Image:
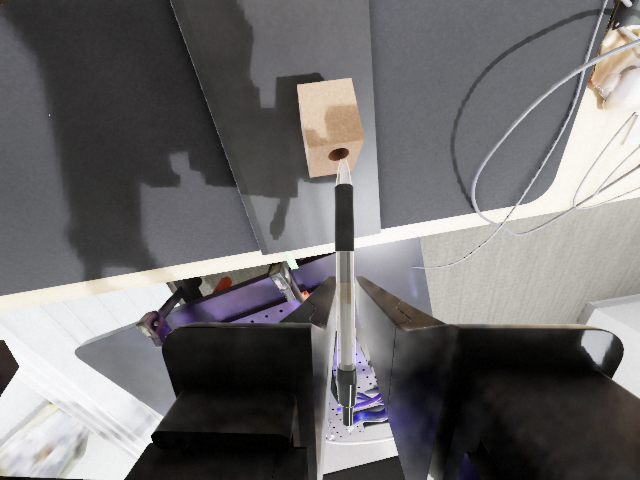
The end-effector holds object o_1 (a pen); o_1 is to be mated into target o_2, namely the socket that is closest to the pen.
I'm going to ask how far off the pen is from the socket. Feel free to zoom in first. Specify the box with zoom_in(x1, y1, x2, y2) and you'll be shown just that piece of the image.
zoom_in(280, 130, 390, 240)
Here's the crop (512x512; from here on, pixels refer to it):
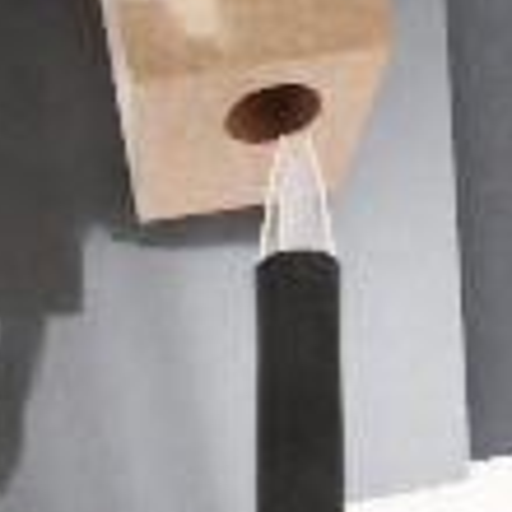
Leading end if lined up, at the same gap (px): (281, 157)
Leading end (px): (295, 138)
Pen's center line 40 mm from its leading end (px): (300, 444)
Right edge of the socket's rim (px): (322, 101)
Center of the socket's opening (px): (272, 115)
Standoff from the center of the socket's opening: 6 mm
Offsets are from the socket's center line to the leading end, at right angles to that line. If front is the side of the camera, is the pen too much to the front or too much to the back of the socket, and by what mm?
Too much to the front, 4 mm.
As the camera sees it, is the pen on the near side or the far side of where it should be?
the near side
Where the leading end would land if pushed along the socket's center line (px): (286, 94)
